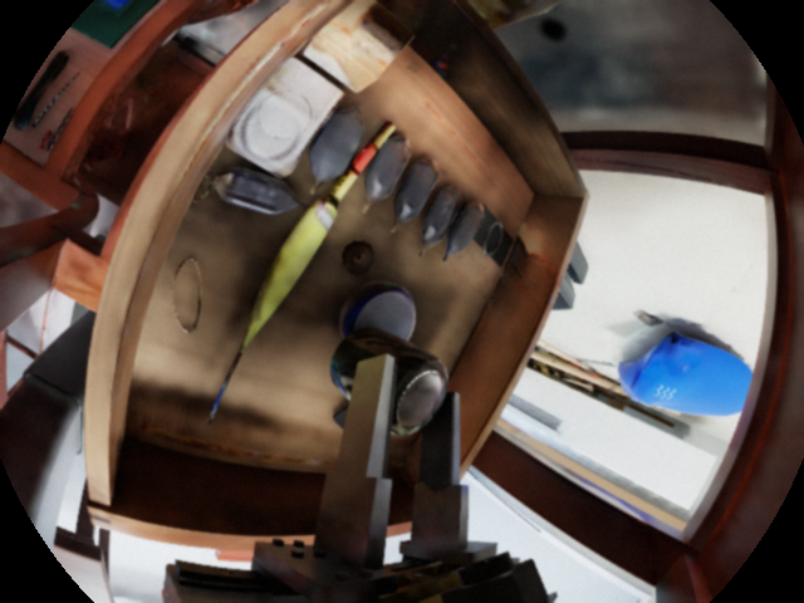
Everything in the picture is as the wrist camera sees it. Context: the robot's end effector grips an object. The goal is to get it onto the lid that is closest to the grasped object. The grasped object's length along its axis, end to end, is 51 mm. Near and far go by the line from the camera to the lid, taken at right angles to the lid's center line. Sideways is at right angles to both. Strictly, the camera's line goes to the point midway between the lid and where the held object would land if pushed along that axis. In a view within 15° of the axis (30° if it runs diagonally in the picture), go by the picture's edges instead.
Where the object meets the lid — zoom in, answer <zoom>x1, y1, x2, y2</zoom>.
<zoom>240, 220, 500, 480</zoom>
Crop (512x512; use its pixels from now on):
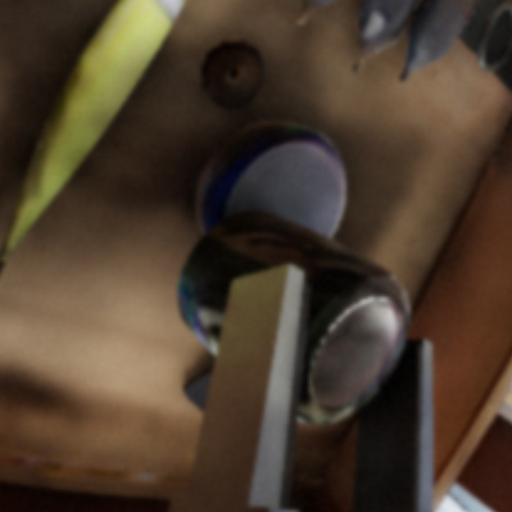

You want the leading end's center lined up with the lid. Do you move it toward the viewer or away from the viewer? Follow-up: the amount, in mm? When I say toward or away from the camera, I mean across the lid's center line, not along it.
Away, 3.5 mm

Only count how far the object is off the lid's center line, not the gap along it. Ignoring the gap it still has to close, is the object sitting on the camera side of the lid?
Yes

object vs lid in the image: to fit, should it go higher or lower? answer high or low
high

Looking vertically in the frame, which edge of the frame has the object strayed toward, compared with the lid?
The bottom edge

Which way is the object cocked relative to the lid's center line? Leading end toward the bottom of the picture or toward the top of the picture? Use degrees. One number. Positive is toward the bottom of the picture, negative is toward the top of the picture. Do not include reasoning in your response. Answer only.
7

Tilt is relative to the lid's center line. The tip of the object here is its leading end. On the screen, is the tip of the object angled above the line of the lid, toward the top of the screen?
No
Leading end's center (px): (235, 274)
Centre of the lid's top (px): (286, 207)
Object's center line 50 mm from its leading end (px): (358, 345)
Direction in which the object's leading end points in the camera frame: [-0.62, -0.15, 0.77]
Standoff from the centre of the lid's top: 4.4 mm
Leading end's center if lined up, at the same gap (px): (294, 212)
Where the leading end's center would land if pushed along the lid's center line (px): (228, 267)
